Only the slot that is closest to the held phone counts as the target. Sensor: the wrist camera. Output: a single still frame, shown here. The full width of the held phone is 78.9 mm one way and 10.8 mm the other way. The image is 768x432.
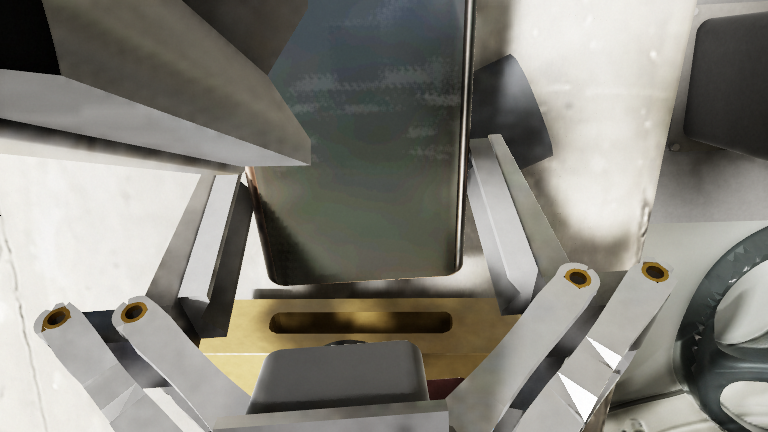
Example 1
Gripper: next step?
Roll the held phone 5° clockwise, as seen from its tail end. Move the held phone 4.4 mm left and 2.8 mm away from the camera. Then guide it straight in.
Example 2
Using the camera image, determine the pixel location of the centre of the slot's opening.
(360,322)
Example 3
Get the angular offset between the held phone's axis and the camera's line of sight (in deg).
51°
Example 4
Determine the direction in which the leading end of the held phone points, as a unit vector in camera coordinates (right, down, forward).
[0.04, 0.84, 0.53]
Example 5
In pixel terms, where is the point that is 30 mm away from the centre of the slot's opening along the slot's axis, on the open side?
(354,268)
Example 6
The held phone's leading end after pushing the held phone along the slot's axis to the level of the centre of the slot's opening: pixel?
(370,325)
